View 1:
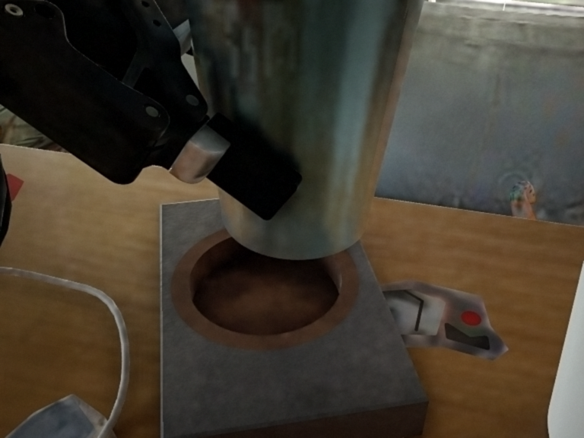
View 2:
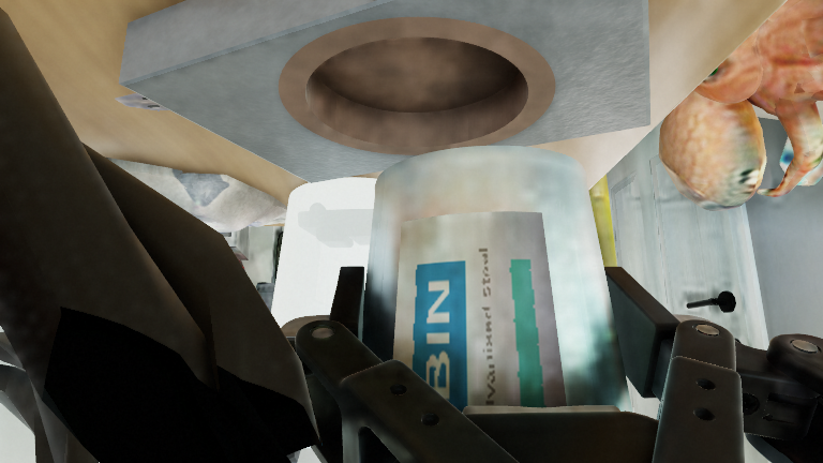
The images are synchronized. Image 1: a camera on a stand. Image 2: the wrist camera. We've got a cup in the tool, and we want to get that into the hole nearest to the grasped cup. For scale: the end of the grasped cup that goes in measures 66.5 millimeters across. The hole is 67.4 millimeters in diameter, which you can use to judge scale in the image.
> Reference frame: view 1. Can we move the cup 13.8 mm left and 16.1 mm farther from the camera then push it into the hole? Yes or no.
No. That move goes the wrong way. Shift the cup 13.8 mm left and 16.1 mm closer to the camera. Then slide it straight in.
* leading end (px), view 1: (295, 212)
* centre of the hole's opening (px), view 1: (265, 277)
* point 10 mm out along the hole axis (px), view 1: (265, 260)
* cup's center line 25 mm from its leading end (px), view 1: (297, 163)
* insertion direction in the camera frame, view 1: [0.01, 0.80, 0.60]
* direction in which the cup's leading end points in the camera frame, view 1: [-0.03, 0.80, 0.60]
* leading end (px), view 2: (478, 183)
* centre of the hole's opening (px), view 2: (416, 103)
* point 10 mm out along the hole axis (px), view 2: (416, 133)
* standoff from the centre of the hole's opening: 23.1 mm
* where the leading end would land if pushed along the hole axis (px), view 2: (475, 116)
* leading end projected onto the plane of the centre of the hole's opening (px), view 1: (295, 253)
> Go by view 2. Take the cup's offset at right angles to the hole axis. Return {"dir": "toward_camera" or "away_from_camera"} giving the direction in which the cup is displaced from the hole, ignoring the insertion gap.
{"dir": "away_from_camera"}
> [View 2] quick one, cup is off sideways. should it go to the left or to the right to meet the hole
to the left
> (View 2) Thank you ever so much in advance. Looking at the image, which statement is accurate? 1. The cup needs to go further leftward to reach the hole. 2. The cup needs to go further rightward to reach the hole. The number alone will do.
1
